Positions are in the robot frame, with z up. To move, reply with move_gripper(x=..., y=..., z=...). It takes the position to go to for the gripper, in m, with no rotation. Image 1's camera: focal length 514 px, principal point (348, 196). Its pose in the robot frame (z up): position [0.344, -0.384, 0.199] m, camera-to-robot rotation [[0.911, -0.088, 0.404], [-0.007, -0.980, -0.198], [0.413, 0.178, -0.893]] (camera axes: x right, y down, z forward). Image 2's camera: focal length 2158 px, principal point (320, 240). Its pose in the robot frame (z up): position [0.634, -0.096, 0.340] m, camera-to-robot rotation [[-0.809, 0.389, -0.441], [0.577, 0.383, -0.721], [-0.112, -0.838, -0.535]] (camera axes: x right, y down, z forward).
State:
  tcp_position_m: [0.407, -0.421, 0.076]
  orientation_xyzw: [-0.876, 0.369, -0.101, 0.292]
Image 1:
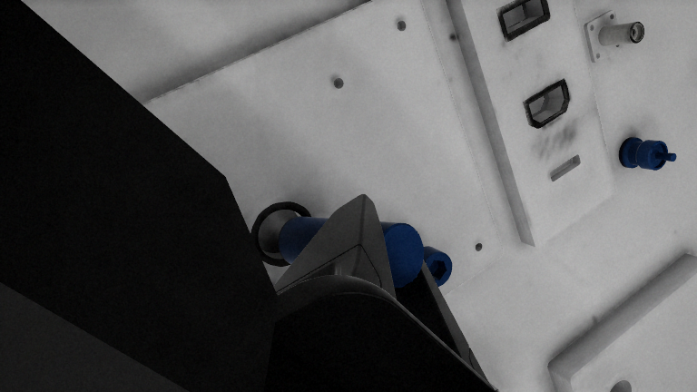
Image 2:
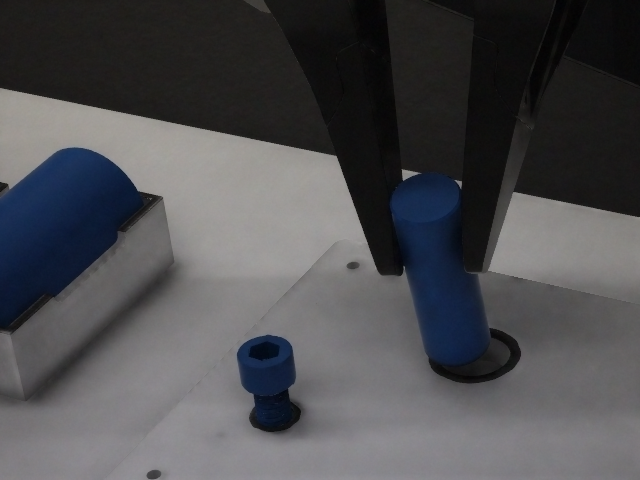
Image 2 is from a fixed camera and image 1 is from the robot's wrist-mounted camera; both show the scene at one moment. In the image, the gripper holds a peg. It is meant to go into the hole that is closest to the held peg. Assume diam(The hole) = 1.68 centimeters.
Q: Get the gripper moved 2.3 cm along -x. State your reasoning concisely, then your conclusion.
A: Now at [0.407, -0.421, 0.076]
Move by [-0.023, 0.000, 0.000]
x: 0.407 - 0.023 = 0.384
y: -0.421 + 0.000 = -0.421
z: 0.076 + 0.000 = 0.076
Answer: move_gripper(x=0.384, y=-0.421, z=0.076)
